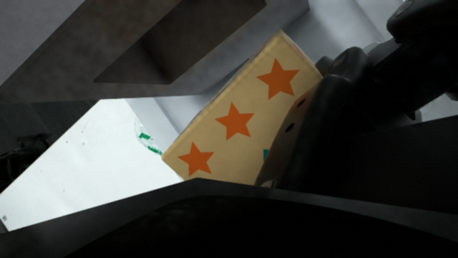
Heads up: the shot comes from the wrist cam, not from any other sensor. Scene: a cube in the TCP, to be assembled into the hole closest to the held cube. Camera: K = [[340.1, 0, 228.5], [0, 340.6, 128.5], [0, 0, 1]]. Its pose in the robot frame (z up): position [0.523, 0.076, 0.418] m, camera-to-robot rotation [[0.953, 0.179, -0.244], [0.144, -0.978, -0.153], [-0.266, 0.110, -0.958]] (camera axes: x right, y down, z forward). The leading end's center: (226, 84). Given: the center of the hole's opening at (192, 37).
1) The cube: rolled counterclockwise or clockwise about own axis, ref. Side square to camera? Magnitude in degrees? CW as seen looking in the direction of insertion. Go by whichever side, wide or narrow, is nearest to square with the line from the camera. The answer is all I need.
Counterclockwise, 14°

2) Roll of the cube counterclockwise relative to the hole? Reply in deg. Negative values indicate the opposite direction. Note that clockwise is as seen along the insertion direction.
+2

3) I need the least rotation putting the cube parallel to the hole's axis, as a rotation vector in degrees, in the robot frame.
[-10, -9, -9]

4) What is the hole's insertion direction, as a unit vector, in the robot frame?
[-0.70, 0.71, 0.00]

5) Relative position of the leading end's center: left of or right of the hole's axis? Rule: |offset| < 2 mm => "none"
none

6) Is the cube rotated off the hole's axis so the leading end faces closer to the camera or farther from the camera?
Closer

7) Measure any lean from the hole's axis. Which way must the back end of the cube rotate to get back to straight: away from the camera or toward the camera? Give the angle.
Toward the camera, 11°

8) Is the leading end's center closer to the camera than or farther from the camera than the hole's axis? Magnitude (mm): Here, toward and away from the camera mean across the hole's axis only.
Farther, 8.0 mm

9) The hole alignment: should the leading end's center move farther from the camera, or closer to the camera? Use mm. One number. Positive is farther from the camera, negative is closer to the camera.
-8.0

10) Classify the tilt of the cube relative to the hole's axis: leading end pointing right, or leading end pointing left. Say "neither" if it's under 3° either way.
Left

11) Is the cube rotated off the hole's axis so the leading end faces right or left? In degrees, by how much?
Left, 11°

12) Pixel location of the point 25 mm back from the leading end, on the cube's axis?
(271, 127)

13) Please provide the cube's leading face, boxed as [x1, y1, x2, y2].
[158, 27, 279, 158]

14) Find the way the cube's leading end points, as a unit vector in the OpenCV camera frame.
[-0.72, -0.68, -0.12]

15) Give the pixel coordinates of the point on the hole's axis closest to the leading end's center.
(223, 82)

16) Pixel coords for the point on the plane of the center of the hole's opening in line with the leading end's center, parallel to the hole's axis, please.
(197, 42)

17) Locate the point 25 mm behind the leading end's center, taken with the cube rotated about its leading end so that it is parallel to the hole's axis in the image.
(262, 136)
